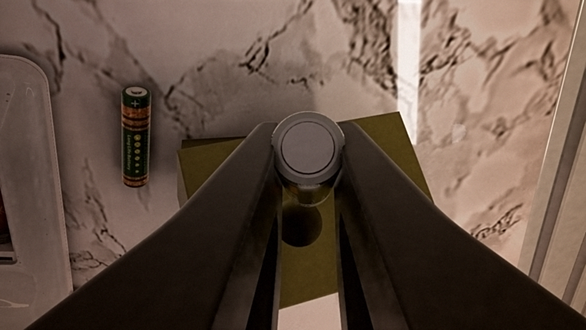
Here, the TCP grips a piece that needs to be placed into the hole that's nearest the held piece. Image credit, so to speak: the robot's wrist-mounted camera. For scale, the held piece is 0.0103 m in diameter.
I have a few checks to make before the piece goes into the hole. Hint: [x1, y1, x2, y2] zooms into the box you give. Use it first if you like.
[220, 50, 470, 300]
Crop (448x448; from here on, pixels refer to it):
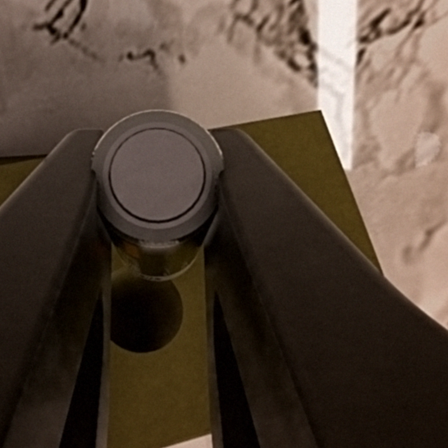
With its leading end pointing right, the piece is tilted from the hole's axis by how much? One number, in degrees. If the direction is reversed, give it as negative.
15
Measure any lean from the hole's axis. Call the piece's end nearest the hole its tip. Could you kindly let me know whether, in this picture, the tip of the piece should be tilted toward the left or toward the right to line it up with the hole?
The tip should be tilted toward the left.
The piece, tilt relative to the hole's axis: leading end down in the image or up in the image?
Up
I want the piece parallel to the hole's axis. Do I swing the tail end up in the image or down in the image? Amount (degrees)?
Up, 12°
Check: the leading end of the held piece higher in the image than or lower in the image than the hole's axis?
Higher
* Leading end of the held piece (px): (157, 240)
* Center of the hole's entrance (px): (140, 308)
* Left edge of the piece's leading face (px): (116, 238)
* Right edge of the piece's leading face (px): (199, 242)
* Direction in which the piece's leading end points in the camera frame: [0.03, 0.16, 0.99]
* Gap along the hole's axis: 23 mm
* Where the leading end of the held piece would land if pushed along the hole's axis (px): (119, 287)
